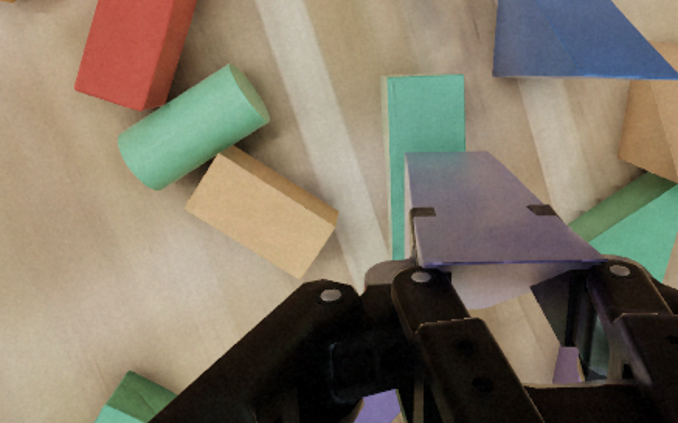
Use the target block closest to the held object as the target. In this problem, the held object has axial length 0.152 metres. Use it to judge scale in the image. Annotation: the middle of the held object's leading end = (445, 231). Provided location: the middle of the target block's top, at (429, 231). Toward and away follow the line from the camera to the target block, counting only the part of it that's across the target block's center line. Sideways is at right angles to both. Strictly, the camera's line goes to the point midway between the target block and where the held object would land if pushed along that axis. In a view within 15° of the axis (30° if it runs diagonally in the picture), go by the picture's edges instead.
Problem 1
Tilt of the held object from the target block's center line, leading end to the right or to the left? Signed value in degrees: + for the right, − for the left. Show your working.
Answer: Leading end at (445, 231)
50 mm back along its center line: (461, 268)
If it were straight, that would be at (463, 267)
The difference has a component of 2.0 px to the left
At about 2.65 px/mm, that's 2.0 / 2.65 = 0.8 mm
Its rear end leans asin(0.8 / 50) = 1° that way, so its leading end points to the right
Final answer: +1
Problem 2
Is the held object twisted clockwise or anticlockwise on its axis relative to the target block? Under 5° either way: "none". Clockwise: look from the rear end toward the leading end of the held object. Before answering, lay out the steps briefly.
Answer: Across its leading end, its midline runs from (404, 232) to (485, 230)
Matched to the target block, that would run from (404, 233) to (485, 230)
So it's rolled about 1° clockwise
Final answer: none
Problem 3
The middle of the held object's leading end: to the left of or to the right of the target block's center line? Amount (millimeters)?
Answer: 6.9 mm right
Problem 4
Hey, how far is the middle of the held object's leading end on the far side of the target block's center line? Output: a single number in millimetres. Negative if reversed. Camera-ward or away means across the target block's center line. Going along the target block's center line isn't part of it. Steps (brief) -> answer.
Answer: Leading end at (445, 231), target block at (429, 231)
Gap along the axis ≈ 17.5 mm
Pushed straight on, it lands at (440, 221)
Its miss has a component of 4.4 px nearer to the camera
Scale that way ≈ 1.98 px/mm
Offset = 4.4 / 1.98 = 2.2 mm
Final answer: -2.2
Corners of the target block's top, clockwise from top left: (386, 76), (465, 73), (468, 373), (394, 377)
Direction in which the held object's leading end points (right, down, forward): [-0.04, -0.17, 0.98]
